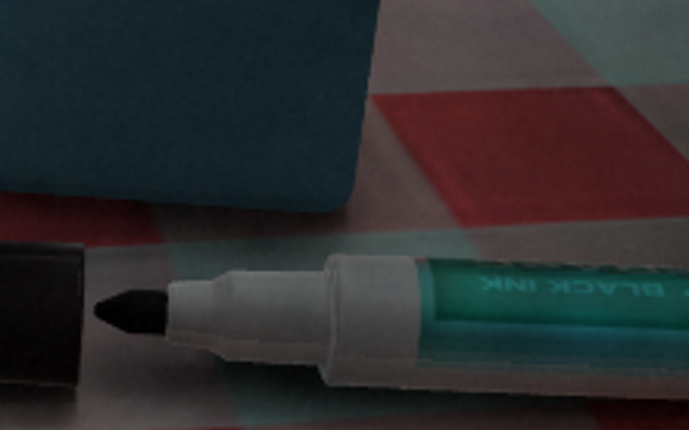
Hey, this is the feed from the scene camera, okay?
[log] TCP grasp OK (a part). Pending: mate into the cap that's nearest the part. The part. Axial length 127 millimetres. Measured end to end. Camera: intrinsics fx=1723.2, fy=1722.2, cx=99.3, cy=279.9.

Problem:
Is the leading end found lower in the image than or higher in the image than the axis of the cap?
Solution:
higher
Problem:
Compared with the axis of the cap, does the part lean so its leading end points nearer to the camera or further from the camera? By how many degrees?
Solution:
1° nearer
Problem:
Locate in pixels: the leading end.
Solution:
x=94, y=309
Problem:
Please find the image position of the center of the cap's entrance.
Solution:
x=82, y=314
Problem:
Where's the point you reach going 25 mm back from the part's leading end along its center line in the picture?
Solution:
x=314, y=318
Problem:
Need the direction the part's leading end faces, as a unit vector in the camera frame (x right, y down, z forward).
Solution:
[-1.00, -0.04, -0.01]
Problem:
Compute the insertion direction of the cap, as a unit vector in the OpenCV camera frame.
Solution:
[-1.00, -0.05, 0.00]
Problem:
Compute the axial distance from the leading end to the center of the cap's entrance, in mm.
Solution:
1.3
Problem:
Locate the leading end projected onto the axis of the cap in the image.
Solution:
x=94, y=315
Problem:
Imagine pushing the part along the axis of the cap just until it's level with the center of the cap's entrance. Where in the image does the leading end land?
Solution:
x=83, y=309
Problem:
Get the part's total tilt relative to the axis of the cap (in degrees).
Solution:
1
